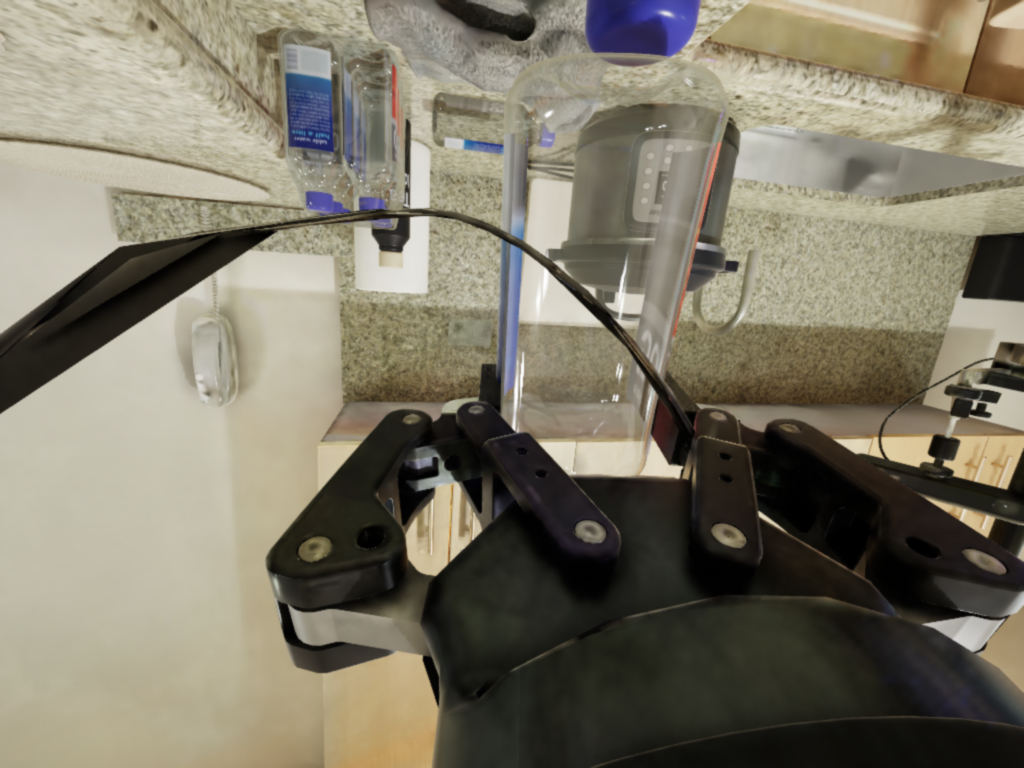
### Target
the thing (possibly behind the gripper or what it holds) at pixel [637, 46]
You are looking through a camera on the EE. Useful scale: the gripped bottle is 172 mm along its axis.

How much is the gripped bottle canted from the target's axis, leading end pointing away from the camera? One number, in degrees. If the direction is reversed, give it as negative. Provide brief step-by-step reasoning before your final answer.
If it were straight, the gripped bottle would be seen about 67° from end-on
It's seen about 79° from end-on
Its back end leans 79 - 67 = 12° away from the camera, so its leading end points toward the camera
Final answer: -12
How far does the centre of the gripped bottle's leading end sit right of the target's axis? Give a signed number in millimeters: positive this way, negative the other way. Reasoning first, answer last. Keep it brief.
Leading end at (614, 73), target at (637, 46)
Gap along the axis ≈ 6.4 mm
Pushed straight on, it lands at (616, 47)
Its miss has a component of 20.2 px left
Scale that way ≈ 3.57 px/mm
Offset = 20.2 / 3.57 = 5.7 mm
Final answer: -5.7
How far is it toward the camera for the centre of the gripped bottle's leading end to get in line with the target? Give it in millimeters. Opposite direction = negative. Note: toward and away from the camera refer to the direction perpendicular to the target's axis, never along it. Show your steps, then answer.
Leading end at (614, 73), target at (637, 46)
Gap along the axis ≈ 6.4 mm
Pushed straight on, it lands at (616, 47)
Its miss has a component of 1.1 px away from the camera
Scale that way ≈ 1.94 px/mm
Offset = 1.1 / 1.94 = 0.6 mm
Final answer: +0.6
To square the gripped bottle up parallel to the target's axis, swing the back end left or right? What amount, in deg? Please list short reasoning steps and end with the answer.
Leading end at (614, 73)
50 mm back along its center line: (591, 249)
If it were straight, that would be at (594, 251)
The difference has a component of 3.9 px left
At about 3.02 px/mm, that's 3.9 / 3.02 = 1.3 mm
Its back end leans asin(1.3 / 50) = 1° that way, so its leading end points right
Final answer: Right, 1 deg
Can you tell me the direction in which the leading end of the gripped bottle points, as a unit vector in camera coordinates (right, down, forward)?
[0.05, -0.89, -0.45]
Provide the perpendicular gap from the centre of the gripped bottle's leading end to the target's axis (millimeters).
5.7 mm
